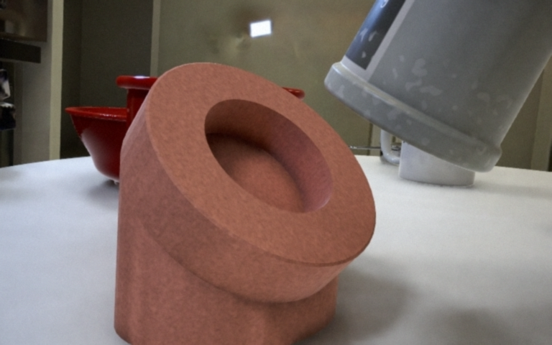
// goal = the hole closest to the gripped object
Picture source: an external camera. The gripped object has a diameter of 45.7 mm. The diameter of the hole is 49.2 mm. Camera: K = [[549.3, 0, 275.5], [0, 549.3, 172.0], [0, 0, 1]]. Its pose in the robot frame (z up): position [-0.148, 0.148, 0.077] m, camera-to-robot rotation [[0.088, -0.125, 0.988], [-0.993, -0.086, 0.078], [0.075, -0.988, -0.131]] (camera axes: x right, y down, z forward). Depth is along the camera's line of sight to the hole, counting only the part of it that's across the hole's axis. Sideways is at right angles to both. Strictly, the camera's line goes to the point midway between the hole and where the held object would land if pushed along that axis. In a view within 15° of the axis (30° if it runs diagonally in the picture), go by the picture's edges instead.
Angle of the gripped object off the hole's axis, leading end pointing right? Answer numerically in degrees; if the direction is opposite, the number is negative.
12.7
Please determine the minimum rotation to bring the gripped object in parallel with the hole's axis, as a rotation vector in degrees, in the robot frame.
[11, -16, -5]
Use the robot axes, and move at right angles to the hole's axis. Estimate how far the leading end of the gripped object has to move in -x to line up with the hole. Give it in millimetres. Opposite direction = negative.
-21.2
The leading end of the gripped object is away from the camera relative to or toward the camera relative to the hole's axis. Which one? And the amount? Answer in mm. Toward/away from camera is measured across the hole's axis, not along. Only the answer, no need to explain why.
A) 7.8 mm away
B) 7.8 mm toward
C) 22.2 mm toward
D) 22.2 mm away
C
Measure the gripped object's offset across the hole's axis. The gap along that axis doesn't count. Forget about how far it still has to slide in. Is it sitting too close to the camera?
Yes
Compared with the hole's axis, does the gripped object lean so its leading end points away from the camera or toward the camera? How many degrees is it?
toward, 15.8 degrees
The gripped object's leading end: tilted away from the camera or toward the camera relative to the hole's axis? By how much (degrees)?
toward, 15.8 degrees
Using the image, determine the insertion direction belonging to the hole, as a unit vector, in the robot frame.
[0.44, 0.51, -0.74]
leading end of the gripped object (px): (404,126)
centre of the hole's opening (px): (271,152)
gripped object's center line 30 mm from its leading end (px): (469,12)
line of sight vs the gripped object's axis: 82.4 degrees
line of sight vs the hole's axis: 56.7 degrees
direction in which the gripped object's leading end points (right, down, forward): [-0.43, 0.85, 0.31]
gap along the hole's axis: 46.3 mm
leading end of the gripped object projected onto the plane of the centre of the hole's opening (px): (301,233)
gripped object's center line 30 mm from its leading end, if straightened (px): (495,32)
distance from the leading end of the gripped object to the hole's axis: 32.4 mm
